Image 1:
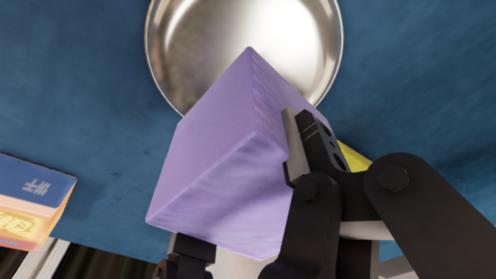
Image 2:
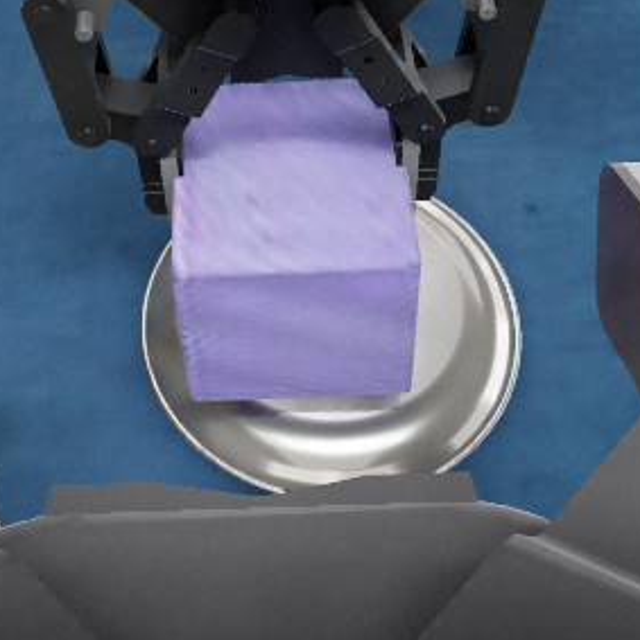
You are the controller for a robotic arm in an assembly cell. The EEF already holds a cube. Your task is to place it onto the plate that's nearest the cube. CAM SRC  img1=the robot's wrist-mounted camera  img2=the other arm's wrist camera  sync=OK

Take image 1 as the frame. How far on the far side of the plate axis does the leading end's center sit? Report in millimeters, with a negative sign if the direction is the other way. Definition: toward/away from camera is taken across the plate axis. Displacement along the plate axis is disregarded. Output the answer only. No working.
22
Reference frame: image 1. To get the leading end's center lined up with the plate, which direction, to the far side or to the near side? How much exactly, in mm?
22 mm to the near side
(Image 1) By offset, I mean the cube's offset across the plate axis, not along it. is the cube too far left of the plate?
no
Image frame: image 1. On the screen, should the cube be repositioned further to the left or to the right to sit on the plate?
It should be repositioned further to the left.
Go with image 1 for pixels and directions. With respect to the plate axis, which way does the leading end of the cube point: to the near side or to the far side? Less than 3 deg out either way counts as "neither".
neither
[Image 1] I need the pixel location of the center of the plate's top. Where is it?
(246, 73)
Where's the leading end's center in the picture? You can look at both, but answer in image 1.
(252, 120)
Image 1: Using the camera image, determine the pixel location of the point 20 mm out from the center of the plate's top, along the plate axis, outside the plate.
(247, 88)
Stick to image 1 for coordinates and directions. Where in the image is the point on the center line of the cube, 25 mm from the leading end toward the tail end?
(254, 146)
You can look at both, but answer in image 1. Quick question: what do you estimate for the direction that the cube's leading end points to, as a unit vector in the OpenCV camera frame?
[-0.03, -0.67, 0.74]
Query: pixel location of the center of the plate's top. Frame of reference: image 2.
(329, 296)
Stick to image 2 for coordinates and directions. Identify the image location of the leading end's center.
(294, 300)
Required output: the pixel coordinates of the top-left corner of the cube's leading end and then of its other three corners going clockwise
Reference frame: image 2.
(193, 218), (385, 210), (411, 394), (191, 404)
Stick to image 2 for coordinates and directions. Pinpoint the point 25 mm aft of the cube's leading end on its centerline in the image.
(293, 257)
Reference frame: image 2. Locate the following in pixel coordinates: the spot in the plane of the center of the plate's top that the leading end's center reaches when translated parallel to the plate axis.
(294, 339)
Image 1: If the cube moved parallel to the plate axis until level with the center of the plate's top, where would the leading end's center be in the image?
(250, 101)
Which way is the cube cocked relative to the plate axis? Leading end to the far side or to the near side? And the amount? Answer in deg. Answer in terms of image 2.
0 deg
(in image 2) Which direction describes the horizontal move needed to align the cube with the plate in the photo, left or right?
Right
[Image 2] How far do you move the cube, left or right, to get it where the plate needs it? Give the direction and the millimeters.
12 mm right
